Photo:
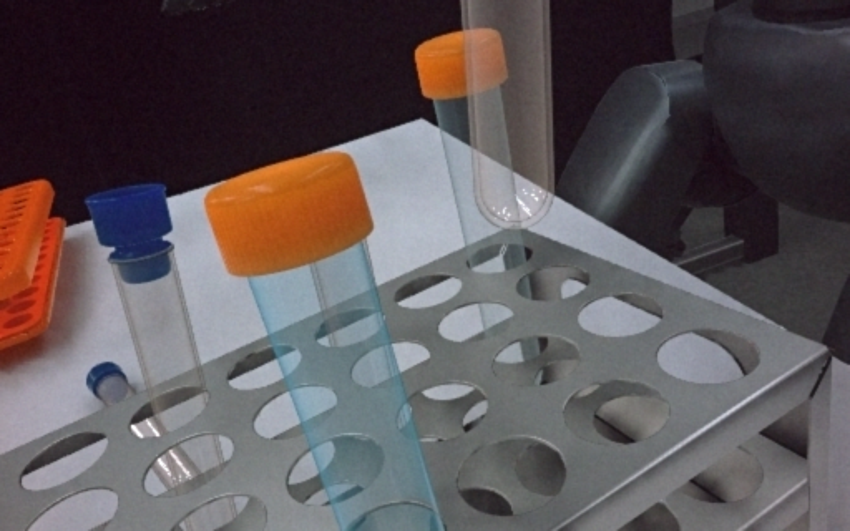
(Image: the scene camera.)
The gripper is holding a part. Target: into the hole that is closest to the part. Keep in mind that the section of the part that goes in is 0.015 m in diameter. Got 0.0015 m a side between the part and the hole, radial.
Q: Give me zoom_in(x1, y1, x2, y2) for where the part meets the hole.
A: zoom_in(330, 0, 850, 520)
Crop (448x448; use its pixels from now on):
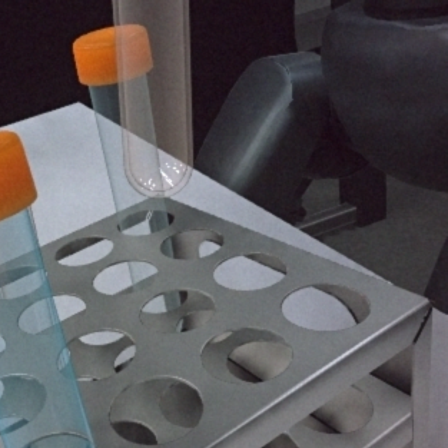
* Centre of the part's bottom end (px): (159, 197)
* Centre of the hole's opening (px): (177, 309)
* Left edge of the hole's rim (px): (139, 315)
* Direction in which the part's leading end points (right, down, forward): [0.09, 0.93, 0.35]
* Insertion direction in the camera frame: [0.21, 0.88, 0.42]
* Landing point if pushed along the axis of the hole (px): (178, 308)
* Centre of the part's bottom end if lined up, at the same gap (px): (158, 198)
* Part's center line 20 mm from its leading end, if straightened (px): (145, 109)

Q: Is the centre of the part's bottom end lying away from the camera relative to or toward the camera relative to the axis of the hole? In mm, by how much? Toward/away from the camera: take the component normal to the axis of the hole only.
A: Away, 0.5 mm

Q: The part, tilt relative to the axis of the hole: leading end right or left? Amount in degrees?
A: Left, 6°

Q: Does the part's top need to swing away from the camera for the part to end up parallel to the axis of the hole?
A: No

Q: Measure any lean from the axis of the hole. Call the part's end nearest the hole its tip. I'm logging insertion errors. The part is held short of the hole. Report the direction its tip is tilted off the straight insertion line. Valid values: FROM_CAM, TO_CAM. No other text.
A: TO_CAM
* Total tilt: 8°
